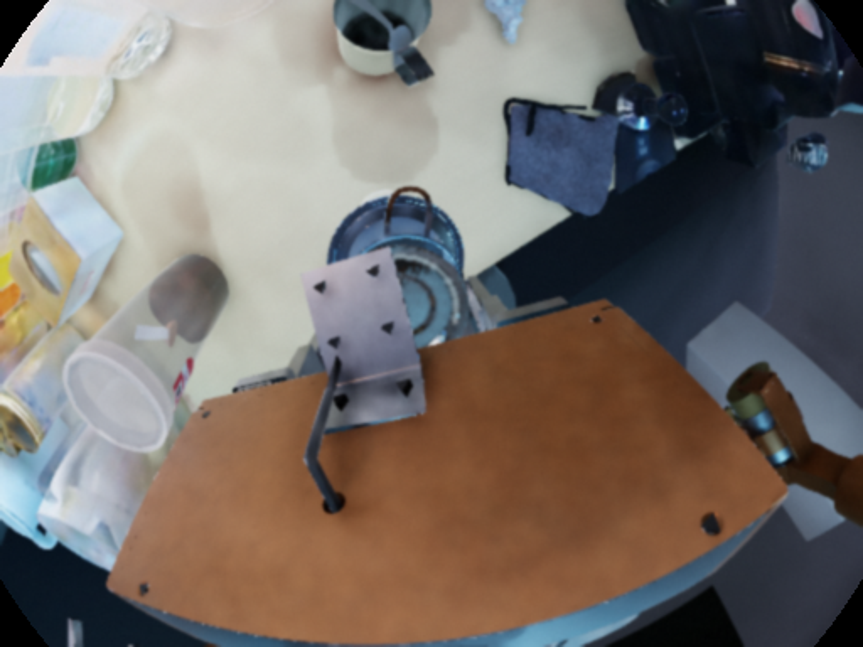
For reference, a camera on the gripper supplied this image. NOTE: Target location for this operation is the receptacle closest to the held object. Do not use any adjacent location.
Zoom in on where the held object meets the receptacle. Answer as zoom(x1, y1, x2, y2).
zoom(270, 180, 500, 410)
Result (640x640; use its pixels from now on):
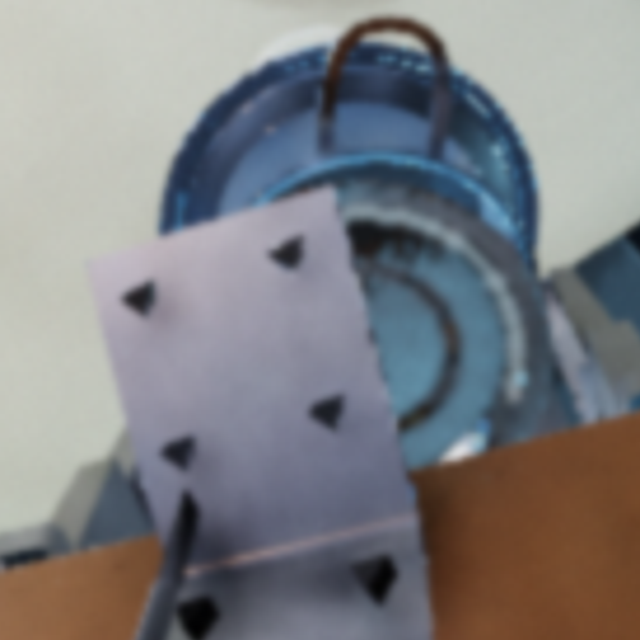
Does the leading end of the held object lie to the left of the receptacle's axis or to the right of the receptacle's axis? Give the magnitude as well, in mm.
left, 3.7 mm
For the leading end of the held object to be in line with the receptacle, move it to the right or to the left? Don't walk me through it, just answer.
right
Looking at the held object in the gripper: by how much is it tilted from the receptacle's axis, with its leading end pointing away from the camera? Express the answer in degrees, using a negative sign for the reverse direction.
3.7
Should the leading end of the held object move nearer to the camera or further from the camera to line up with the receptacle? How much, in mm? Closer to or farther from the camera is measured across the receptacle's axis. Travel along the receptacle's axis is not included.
nearer, 3.0 mm
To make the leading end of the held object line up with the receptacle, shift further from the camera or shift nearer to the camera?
nearer
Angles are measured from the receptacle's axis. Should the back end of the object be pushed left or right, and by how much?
Right, 5.9°
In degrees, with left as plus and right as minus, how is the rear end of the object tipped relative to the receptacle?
+5.9°
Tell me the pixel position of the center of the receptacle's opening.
(373, 315)
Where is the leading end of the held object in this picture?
(363, 351)
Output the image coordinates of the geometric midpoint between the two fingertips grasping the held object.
(365, 359)
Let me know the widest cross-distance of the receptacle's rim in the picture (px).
315 px
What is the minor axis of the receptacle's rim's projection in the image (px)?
280 px
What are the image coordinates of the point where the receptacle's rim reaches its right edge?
(527, 279)
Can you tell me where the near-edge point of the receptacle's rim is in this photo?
(339, 166)
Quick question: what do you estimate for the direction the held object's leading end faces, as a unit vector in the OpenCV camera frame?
[-0.07, -0.49, 0.87]
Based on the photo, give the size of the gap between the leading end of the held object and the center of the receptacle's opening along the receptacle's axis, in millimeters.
7.8 mm
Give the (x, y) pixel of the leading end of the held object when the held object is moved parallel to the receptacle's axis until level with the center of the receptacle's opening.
(359, 332)
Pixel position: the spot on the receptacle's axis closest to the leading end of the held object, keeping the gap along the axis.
(378, 333)
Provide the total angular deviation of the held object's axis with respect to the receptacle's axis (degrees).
7.0°
